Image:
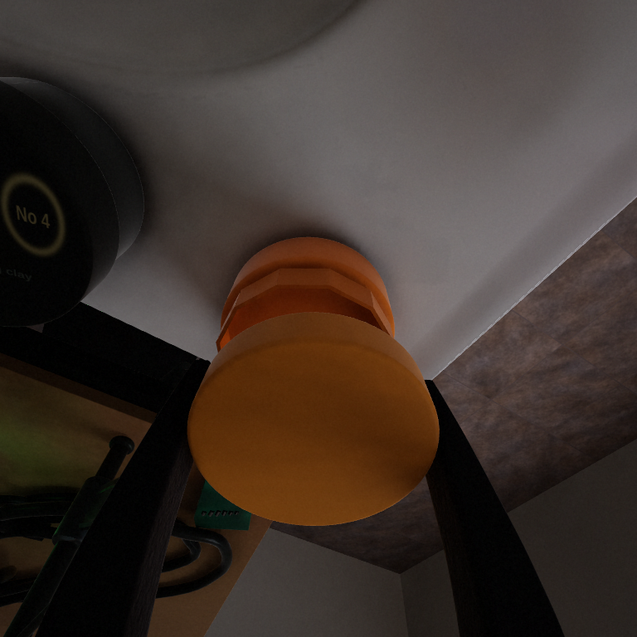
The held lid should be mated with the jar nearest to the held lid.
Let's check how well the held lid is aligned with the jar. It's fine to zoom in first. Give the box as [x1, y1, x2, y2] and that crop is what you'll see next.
[130, 170, 450, 490]
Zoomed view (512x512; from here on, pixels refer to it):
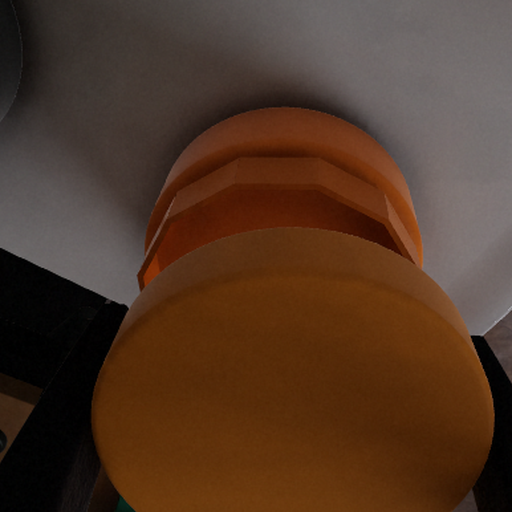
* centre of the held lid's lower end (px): [293, 384]
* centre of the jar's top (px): [280, 306]
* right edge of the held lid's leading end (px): [470, 394]
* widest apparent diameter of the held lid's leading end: 360 px
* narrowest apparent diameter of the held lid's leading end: 280 px
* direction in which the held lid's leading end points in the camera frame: [0.01, -0.46, 0.89]
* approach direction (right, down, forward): [0.03, -0.55, 0.83]
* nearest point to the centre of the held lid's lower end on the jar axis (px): [274, 374]
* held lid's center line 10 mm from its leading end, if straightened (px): [291, 423]
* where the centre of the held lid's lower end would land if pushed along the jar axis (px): [297, 316]
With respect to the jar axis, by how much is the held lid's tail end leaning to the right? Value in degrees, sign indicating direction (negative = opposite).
+1
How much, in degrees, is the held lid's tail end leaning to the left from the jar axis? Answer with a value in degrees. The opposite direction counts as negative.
-1
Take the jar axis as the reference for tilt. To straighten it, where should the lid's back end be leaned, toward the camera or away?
It should be leaned away from the camera.
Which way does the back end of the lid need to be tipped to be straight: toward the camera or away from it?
The back end needs to be tipped away from the camera.
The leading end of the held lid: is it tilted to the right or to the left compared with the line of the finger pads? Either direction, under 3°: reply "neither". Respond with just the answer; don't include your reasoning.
neither
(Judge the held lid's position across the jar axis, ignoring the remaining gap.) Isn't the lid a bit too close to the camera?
No
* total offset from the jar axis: 4.9 mm
